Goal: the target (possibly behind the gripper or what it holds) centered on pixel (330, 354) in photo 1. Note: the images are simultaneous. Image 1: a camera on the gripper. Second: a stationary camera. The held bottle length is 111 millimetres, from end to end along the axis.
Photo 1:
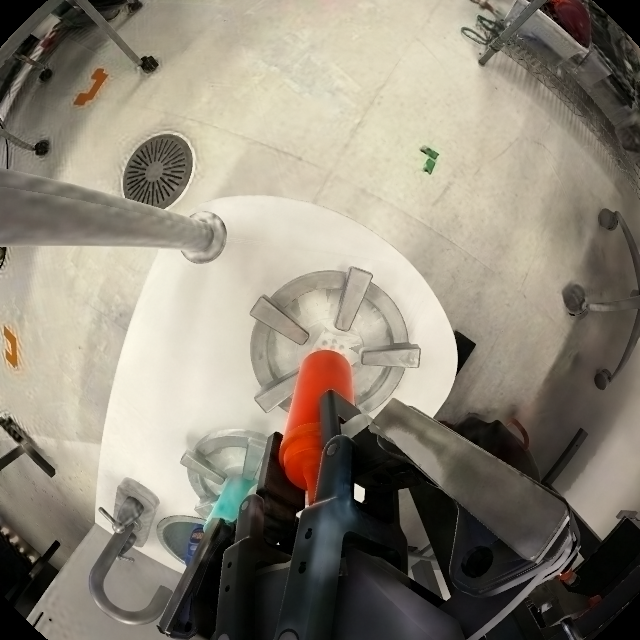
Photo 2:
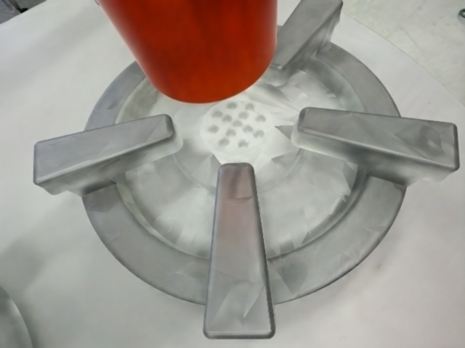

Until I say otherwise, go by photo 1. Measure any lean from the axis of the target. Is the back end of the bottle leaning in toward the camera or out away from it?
away
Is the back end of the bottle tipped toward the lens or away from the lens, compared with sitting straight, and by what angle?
Away from the lens, 5.7°
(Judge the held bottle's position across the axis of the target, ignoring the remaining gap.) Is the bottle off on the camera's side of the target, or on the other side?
the other side
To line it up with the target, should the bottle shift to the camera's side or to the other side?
the camera's side
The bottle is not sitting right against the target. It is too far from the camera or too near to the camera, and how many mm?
Too far from the camera, by 1.9 mm.
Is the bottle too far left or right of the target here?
left
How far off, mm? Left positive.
5.1 mm
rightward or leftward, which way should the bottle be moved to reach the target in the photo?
rightward
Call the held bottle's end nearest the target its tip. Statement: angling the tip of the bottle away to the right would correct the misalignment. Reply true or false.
false
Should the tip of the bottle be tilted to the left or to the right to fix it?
The tip should be tilted to the left.
